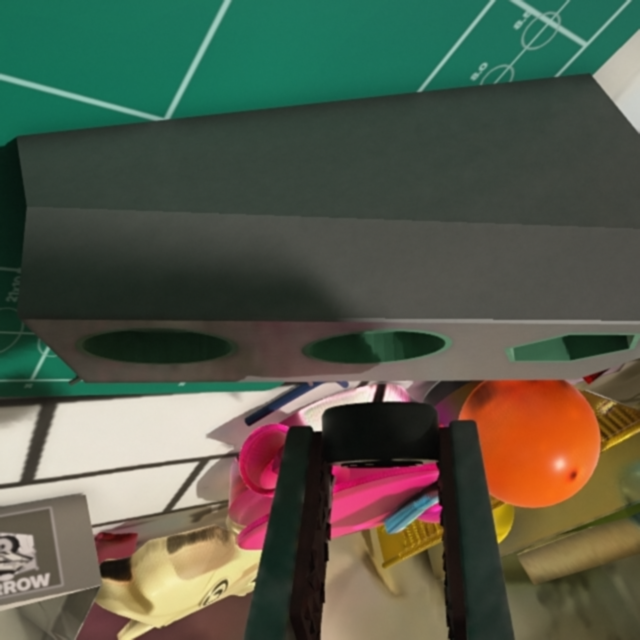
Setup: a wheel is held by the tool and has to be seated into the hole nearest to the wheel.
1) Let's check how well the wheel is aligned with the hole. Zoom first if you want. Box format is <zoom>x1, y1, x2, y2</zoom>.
<zoom>250, 260, 510, 520</zoom>
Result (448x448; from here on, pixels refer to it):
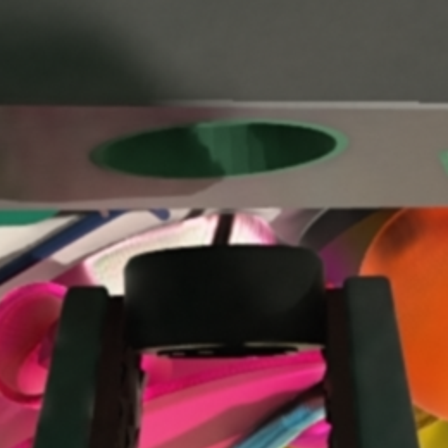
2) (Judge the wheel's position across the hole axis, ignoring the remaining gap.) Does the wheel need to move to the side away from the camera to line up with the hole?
No
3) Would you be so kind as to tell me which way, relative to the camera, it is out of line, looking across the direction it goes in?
Away from the camera
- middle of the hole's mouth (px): (217, 152)
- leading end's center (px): (222, 257)
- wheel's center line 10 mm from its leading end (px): (226, 341)
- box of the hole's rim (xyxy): [99, 122, 336, 177]
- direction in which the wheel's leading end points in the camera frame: [-0.02, -0.96, 0.27]
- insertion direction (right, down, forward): [-0.04, -0.96, 0.27]
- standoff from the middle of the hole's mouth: 12.4 mm
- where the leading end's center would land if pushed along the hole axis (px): (216, 158)
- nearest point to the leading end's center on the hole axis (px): (223, 254)
